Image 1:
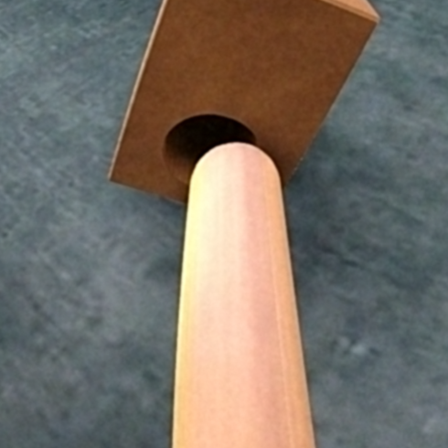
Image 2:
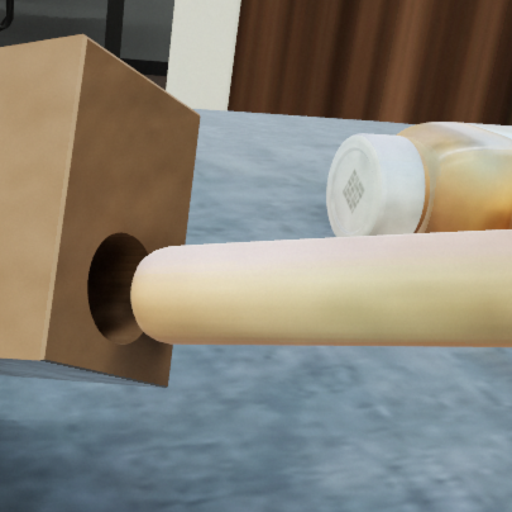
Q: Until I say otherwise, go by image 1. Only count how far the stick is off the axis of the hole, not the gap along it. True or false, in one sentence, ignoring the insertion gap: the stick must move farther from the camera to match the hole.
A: False, it must not move farther from the camera.
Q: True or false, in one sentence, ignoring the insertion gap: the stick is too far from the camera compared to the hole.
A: True, it is too far from the camera.
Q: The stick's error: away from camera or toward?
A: Away from the camera.
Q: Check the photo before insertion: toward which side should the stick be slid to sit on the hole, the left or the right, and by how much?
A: The left, 4 mm
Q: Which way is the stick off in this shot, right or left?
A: It's off to the right.
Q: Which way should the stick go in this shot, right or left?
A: It should go left.
